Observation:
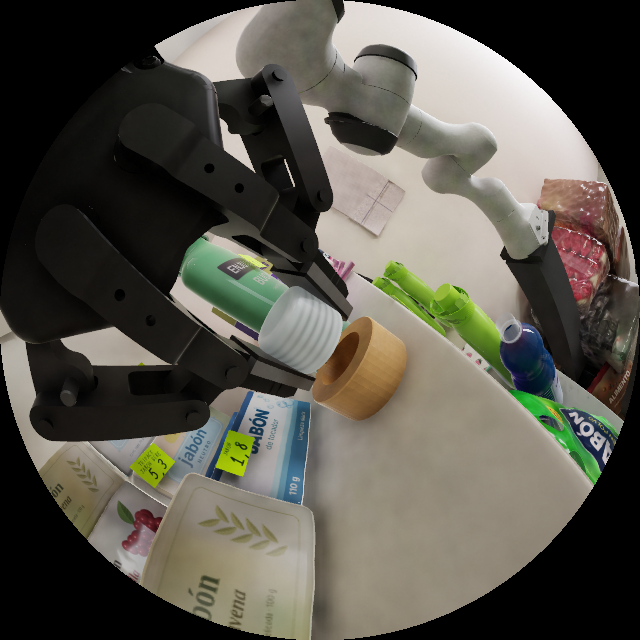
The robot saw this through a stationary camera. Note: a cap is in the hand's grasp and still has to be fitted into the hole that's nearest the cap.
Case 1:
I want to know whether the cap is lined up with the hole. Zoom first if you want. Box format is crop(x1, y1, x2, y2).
crop(240, 270, 410, 440)
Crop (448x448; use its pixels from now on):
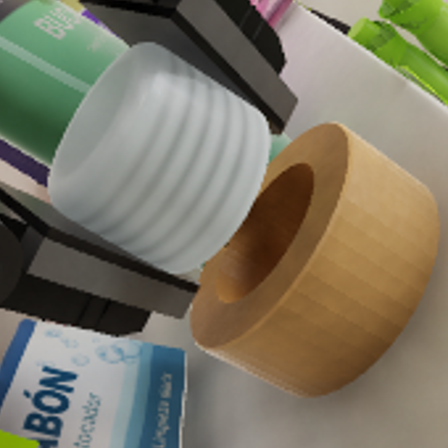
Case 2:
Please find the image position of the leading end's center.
(207, 188)
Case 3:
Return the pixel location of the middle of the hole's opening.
(262, 231)
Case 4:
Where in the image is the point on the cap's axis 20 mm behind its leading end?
(104, 127)
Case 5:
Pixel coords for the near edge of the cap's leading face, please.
(249, 213)
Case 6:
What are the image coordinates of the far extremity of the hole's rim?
(242, 217)
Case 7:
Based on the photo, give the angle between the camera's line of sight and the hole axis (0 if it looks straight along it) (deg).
70°
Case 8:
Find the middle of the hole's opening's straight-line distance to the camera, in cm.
11.3 cm
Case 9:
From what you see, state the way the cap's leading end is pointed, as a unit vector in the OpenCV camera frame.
[0.77, 0.50, 0.41]
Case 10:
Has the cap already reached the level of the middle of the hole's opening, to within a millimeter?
no
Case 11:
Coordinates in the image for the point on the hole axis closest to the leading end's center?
(190, 184)
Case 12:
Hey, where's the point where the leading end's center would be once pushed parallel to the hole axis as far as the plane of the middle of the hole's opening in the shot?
(288, 240)
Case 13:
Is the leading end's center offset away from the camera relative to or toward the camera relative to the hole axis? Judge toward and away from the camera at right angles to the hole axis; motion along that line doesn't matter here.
toward
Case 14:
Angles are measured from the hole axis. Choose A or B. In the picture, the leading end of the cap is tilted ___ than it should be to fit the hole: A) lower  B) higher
B
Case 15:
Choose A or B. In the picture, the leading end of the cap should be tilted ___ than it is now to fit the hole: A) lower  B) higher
A
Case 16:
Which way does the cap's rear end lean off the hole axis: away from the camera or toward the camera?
toward
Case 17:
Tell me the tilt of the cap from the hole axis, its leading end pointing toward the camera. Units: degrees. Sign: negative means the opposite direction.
-14
